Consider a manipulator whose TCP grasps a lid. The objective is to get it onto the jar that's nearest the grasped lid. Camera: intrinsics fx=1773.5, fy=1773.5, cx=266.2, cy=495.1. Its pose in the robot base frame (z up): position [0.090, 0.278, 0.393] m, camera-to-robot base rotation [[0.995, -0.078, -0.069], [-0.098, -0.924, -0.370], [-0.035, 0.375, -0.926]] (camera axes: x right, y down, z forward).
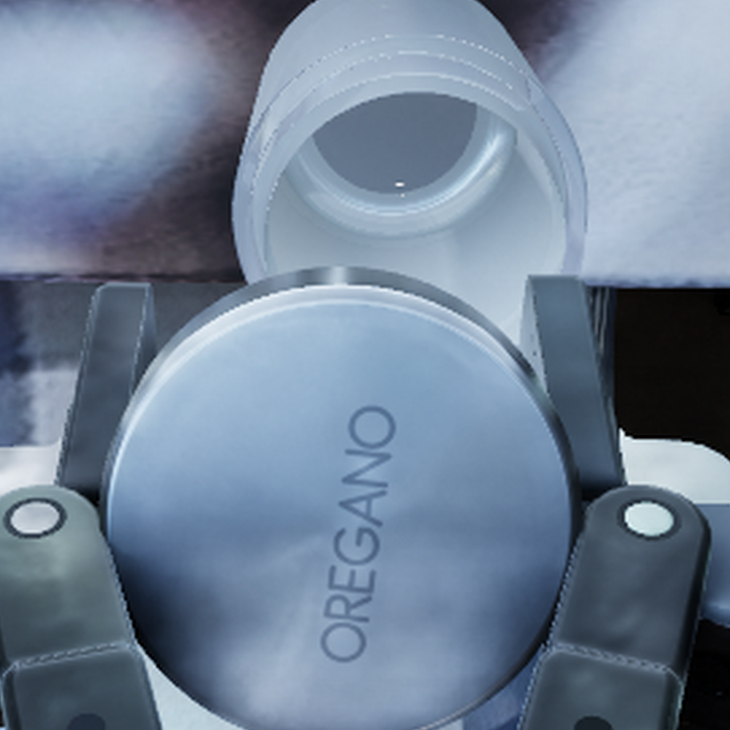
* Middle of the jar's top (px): (414, 244)
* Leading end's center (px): (339, 489)
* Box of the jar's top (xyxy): [243, 70, 587, 406]
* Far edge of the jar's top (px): (425, 406)
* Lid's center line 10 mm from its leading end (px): (339, 518)
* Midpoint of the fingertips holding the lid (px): (338, 333)
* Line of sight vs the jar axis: 14°
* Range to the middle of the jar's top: 20.3 cm
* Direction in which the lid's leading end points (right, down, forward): [0.03, -0.28, 0.96]
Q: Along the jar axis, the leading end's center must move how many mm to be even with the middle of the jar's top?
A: Unclear from nearly end-on: about 26 to 47 mm. A side view would settle it.
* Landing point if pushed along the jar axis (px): (338, 381)
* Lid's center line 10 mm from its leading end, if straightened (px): (339, 528)
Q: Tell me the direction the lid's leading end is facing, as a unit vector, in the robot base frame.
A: [-0.01, -0.10, -0.99]
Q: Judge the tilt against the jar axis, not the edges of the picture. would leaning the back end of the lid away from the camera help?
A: yes
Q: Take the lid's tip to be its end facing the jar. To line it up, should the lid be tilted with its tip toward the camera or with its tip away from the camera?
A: Tilt it 6° with its tip toward the camera.
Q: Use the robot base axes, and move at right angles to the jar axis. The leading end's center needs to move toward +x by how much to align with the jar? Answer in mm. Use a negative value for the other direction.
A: 10
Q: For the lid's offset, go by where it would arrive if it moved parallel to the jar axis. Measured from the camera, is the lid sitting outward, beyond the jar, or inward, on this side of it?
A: Outward
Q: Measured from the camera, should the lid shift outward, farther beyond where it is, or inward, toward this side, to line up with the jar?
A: Inward
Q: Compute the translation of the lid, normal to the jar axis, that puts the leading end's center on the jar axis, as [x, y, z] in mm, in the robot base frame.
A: [9.9, 15.4, 0.0]
